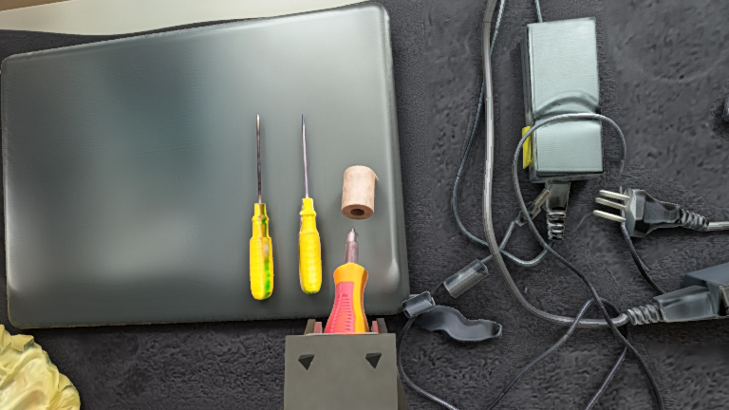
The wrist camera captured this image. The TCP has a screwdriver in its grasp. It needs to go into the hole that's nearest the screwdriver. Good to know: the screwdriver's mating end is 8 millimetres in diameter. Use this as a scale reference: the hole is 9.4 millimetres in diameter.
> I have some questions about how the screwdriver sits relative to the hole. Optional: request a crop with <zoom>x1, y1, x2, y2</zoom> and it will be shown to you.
<zoom>300, 190, 400, 290</zoom>
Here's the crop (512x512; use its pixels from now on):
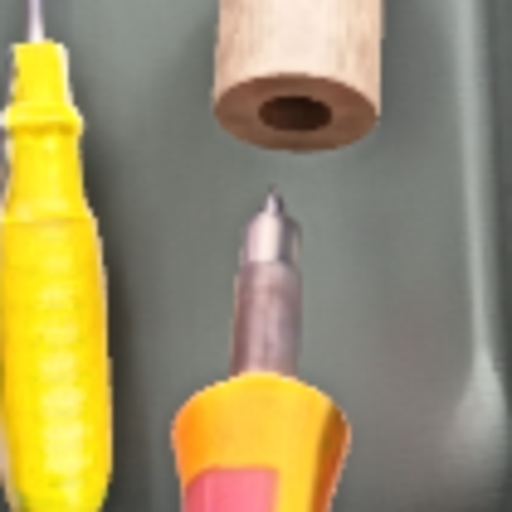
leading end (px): (274, 187)
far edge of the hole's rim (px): (294, 132)
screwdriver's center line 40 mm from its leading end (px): (261, 439)
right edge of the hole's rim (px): (333, 116)
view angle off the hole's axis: 61°
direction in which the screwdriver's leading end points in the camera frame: [0.02, -0.66, 0.75]
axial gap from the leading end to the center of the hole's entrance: 7.7 mm
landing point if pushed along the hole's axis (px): (277, 134)
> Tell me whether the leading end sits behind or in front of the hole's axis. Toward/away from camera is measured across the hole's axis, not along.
behind
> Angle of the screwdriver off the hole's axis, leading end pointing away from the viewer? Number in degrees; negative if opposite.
+18
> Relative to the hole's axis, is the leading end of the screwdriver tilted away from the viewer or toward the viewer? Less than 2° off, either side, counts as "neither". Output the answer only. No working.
away
